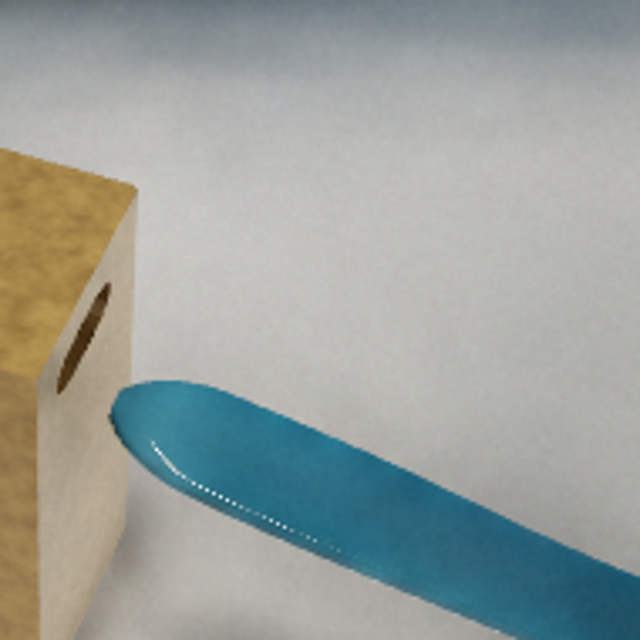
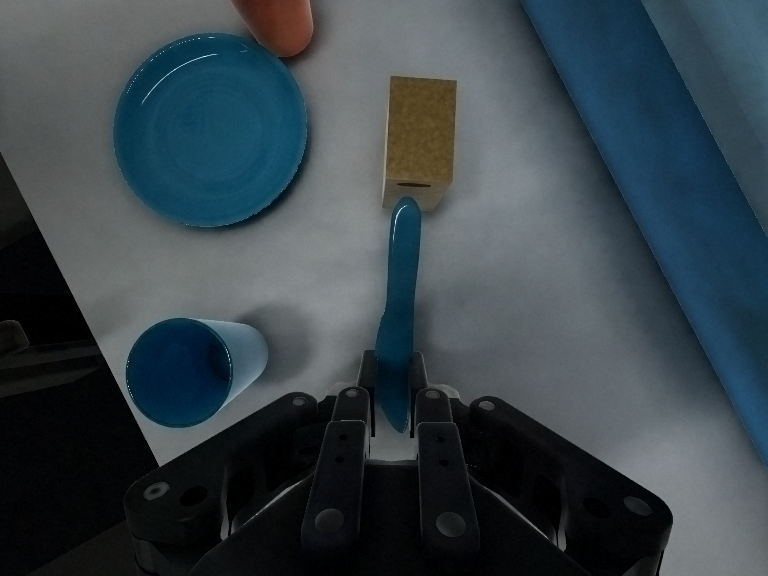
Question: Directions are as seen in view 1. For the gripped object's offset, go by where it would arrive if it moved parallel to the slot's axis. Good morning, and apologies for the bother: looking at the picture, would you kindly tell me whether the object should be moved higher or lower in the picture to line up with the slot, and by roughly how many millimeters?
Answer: Higher, by 4.9 mm

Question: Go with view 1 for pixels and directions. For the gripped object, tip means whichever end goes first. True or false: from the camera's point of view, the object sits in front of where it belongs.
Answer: False

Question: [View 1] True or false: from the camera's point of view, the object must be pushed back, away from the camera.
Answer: False

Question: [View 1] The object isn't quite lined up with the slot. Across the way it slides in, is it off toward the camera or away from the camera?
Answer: away

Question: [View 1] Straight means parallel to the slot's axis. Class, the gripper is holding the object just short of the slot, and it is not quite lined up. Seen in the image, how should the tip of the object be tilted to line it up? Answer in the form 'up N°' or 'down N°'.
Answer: down 8°

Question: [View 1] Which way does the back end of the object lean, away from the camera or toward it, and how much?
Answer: Away from the camera, 9 degrees.

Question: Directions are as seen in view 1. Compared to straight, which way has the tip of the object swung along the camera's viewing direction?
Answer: Toward the camera
